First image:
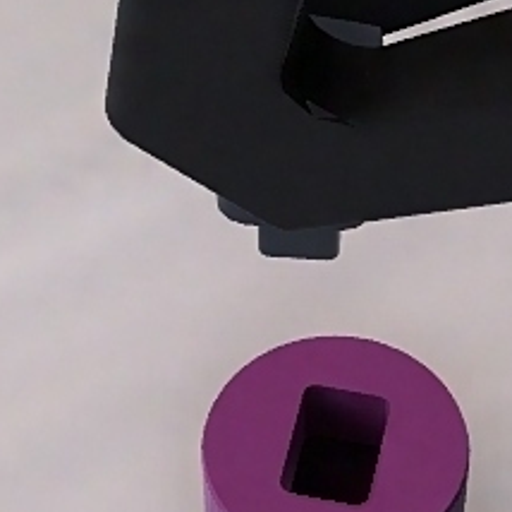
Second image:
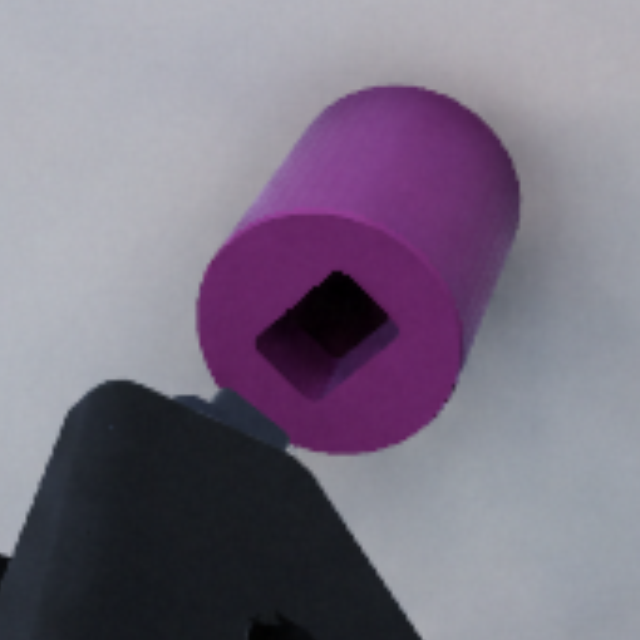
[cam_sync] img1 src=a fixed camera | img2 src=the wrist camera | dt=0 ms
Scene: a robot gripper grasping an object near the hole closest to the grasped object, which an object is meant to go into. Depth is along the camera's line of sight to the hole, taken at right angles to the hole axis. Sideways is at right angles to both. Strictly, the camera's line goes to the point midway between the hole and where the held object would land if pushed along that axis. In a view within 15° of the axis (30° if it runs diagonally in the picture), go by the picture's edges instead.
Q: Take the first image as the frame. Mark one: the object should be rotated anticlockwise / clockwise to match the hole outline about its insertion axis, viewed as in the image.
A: clockwise
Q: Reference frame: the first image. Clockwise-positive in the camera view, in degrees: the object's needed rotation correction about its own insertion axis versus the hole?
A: 7.3°
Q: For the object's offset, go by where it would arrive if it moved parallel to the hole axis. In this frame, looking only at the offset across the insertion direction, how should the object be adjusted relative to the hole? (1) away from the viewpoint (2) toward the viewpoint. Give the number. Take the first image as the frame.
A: 2
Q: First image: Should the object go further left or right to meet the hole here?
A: right
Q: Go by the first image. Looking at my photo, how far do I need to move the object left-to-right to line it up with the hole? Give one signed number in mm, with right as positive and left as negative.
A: +2.5 mm
